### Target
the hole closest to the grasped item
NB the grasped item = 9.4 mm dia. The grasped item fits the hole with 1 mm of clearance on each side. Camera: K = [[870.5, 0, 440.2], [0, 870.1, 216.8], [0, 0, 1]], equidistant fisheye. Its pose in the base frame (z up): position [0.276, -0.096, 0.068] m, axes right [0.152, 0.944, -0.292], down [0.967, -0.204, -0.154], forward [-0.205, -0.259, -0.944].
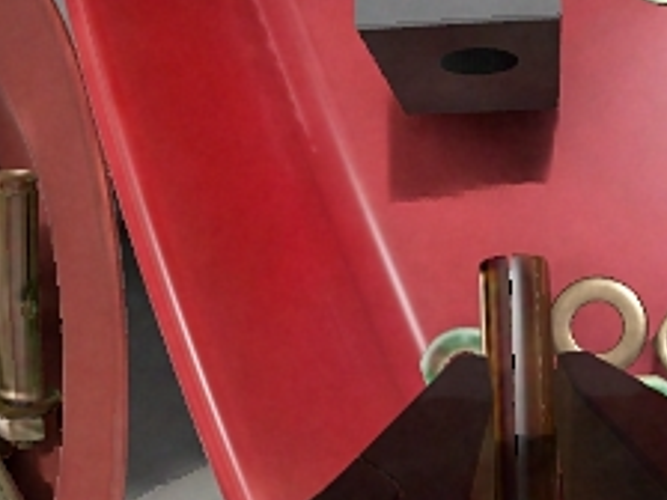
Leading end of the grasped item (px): (513, 262)
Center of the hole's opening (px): (478, 62)
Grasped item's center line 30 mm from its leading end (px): (522, 489)
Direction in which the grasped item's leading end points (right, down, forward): [-0.02, -0.96, 0.28]
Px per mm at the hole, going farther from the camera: 2.4
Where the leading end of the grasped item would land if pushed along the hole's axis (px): (506, 59)
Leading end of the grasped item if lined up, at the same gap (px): (484, 263)

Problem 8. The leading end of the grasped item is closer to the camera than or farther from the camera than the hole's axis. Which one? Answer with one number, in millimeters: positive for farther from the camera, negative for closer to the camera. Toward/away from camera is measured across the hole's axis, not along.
-1

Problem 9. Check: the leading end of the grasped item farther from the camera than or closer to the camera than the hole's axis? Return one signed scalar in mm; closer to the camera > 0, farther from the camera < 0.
1

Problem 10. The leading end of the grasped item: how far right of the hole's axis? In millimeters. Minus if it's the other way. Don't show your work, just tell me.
4

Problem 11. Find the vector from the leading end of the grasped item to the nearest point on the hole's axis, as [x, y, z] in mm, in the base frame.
[-0.6, -3.9, 0.3]

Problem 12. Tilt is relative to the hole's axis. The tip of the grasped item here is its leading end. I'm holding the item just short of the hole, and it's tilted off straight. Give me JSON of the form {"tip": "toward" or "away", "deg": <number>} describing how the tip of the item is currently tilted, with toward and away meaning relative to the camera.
{"tip": "away", "deg": 7}

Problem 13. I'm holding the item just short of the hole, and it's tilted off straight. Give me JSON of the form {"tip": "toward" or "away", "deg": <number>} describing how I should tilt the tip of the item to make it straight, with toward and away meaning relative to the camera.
{"tip": "toward", "deg": 7}

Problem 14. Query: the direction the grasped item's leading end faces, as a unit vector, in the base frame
[-0.99, 0.10, -0.11]

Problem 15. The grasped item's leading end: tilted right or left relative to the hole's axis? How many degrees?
Left, 1 degree

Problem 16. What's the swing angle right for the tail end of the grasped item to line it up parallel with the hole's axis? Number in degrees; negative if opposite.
-1
